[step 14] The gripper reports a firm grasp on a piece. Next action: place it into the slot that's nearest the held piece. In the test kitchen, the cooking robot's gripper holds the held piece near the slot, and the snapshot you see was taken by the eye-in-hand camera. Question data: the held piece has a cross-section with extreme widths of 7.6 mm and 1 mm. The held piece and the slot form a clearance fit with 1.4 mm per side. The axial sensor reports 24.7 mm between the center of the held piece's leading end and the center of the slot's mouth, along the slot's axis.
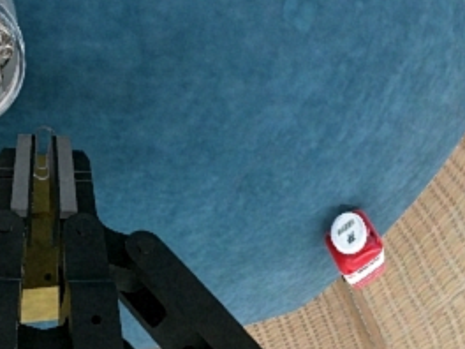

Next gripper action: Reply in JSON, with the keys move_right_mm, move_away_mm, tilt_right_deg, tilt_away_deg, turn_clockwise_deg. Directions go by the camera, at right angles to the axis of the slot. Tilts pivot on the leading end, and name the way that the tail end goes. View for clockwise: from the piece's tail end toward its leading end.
{"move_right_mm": 0.1, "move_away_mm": -0.2, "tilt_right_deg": 0, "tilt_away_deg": 2, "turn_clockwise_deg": -16}
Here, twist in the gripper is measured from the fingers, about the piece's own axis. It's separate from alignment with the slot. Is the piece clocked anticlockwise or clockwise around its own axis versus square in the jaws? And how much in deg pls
Unclear from this view: probably between 16 degrees clockwise and 17 degrees anticlockwise. I'd look again from closer, or from another side.
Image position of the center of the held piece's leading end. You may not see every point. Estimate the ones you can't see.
(40, 178)
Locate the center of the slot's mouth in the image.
(38, 215)
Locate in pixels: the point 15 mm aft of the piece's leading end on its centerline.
(42, 153)
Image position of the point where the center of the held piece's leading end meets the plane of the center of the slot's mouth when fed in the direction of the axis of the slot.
(38, 215)
